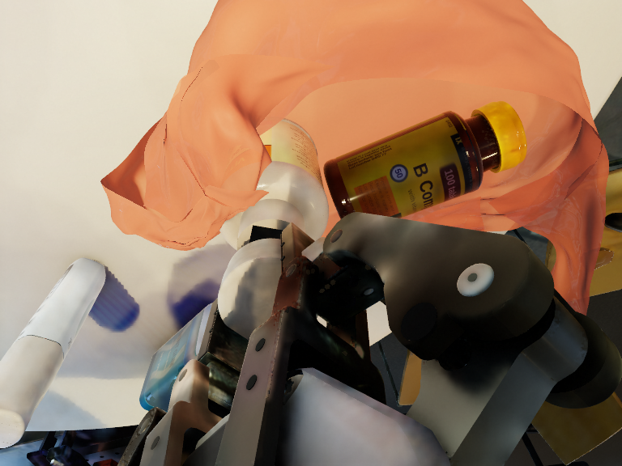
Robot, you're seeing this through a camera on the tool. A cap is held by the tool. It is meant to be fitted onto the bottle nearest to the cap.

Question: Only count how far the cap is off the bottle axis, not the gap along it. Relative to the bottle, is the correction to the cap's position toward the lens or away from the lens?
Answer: Toward the lens
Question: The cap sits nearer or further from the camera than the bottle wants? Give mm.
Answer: Further, 7 mm.
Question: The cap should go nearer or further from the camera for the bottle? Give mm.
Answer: Nearer, 7 mm.
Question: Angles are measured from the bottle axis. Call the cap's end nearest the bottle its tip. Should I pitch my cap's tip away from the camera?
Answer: No.
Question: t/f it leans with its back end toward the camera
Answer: true
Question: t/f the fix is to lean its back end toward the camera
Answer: false
